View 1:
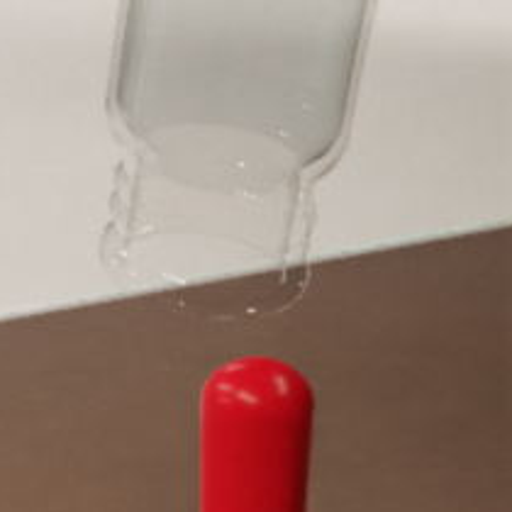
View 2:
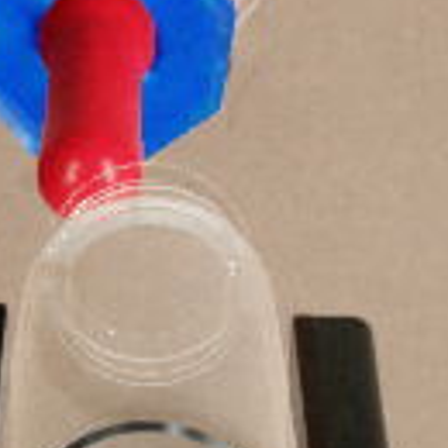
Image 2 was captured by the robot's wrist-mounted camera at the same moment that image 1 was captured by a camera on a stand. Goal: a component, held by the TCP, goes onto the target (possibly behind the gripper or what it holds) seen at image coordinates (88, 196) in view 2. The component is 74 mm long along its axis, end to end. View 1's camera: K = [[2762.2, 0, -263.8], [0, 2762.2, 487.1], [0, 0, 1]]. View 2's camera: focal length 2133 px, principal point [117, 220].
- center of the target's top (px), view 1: [258, 361]
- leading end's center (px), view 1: [201, 272]
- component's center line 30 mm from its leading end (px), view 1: [244, 21]
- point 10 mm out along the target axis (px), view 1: [262, 276]
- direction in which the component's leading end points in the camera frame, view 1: [-0.07, 0.85, 0.53]
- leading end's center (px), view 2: [148, 259]
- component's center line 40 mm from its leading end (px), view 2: [148, 396]
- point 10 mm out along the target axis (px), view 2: [85, 240]
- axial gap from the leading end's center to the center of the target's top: 11.1 mm
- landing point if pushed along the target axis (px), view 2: [148, 209]
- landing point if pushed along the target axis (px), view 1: [198, 367]

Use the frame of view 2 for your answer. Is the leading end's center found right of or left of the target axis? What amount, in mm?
right, 7.1 mm

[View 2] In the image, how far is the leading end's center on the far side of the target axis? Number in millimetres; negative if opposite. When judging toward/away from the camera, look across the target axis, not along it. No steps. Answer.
1.6

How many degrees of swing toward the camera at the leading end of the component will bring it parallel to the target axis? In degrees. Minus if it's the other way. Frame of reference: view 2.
12

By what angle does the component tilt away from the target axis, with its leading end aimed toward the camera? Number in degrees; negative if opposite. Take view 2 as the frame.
-12

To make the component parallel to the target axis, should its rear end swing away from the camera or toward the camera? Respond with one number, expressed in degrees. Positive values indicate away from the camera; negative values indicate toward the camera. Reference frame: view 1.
10

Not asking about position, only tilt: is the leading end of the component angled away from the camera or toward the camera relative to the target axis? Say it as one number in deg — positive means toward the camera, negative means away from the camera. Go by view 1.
-10

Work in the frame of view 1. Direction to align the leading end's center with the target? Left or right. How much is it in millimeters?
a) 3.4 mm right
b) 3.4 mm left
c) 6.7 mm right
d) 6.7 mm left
c

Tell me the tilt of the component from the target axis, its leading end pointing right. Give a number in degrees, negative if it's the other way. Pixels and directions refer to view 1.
-7
